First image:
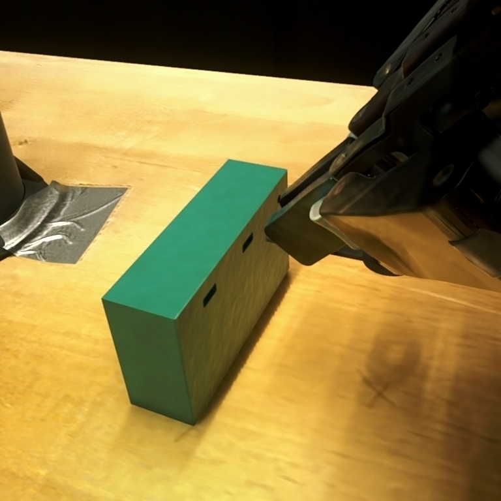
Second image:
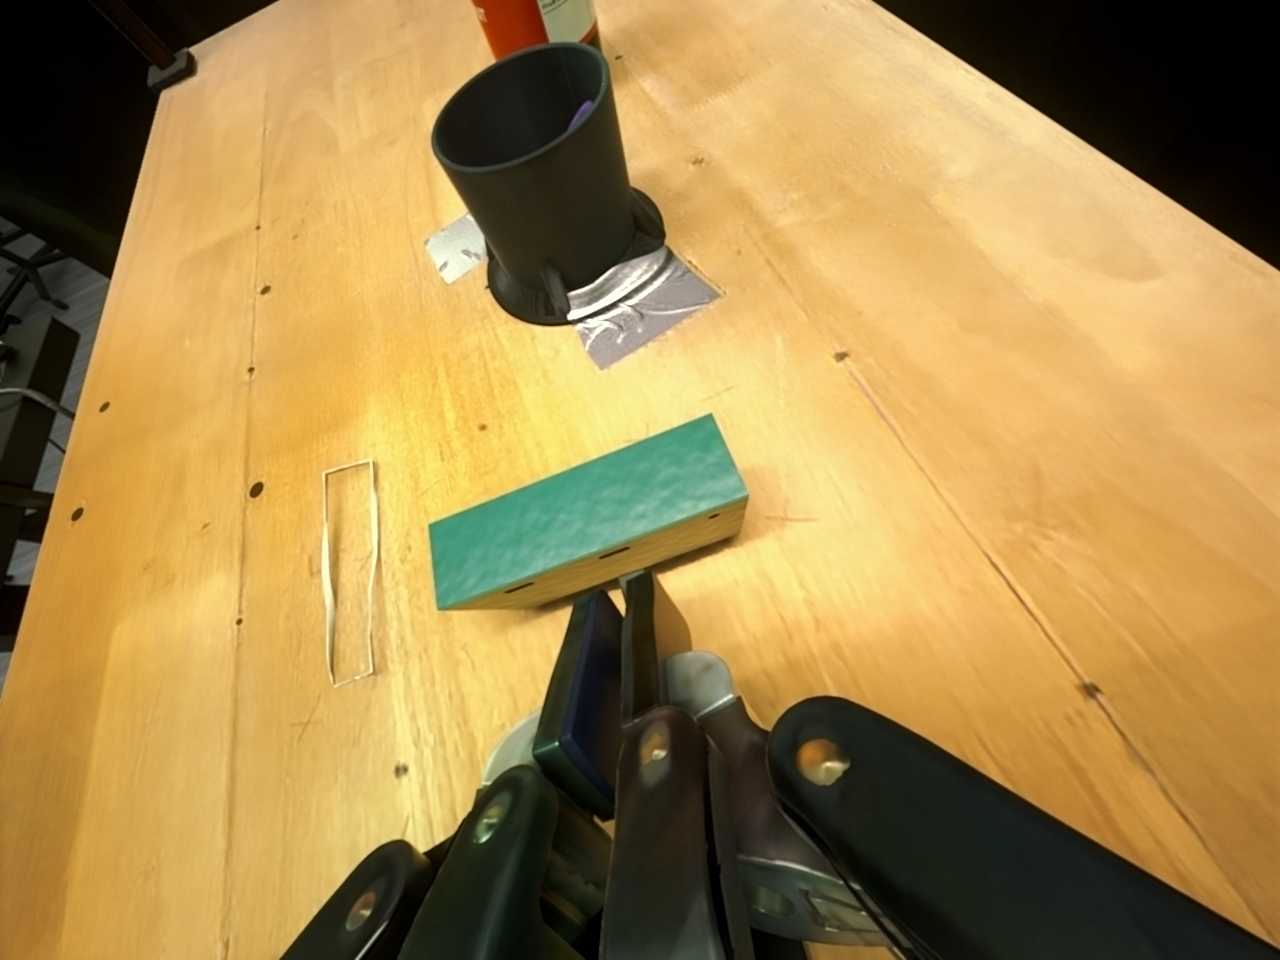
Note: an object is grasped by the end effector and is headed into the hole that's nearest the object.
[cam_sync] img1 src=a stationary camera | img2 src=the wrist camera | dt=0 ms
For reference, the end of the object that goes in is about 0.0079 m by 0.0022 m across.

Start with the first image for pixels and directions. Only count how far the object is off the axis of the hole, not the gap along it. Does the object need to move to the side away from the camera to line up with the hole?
No

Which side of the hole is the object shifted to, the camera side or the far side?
The far side, 0.9 mm.

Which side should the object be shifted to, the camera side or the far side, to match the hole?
The camera side, 0.9 mm.

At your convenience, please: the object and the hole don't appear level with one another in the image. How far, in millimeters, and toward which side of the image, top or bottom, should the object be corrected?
Toward the bottom, 4.7 mm

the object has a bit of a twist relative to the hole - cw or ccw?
cw

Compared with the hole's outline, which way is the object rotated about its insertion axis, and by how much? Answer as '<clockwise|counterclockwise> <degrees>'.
clockwise 5

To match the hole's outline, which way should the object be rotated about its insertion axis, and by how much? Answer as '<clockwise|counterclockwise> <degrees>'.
counterclockwise 5
